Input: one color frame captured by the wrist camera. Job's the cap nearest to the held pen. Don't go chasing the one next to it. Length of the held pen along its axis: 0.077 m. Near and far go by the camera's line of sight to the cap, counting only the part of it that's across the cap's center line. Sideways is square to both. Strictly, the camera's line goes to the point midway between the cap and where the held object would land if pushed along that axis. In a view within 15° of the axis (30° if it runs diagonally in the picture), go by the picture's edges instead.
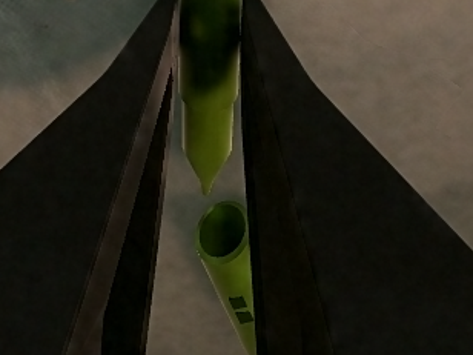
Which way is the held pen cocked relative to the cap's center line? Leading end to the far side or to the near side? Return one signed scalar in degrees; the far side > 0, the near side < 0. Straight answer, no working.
10
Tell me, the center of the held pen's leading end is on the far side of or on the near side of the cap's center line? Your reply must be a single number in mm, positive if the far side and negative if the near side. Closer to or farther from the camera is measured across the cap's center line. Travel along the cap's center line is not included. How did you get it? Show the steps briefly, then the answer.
Leading end at (205,192), cap at (222,229)
Gap along the axis ≈ 12.5 mm
Pushed straight in, it lands at (223,230)
Its miss has a component of 0.6 px to the near side
Scale that way ≈ 3.69 px/mm
Offset = 0.6 / 3.69 = 0.2 mm
So: -0.2
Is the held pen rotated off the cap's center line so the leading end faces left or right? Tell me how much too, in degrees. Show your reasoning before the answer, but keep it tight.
Leading end at (205,192)
50 mm back along its center line: (209,17)
If it were straight, that would be at (128,26)
The difference has a component of 75.5 px right
At about 4.52 px/mm, that's 75.5 / 4.52 = 16.7 mm
Its tail end leans asin(16.7 / 50) = 20° that way, so its leading end points left
So: Left, 20°
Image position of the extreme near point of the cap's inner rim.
(232,252)
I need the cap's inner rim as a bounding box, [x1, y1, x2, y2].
[199, 204, 245, 257]
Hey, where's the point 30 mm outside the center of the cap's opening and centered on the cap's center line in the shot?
(179,138)
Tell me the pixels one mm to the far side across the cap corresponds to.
3.7
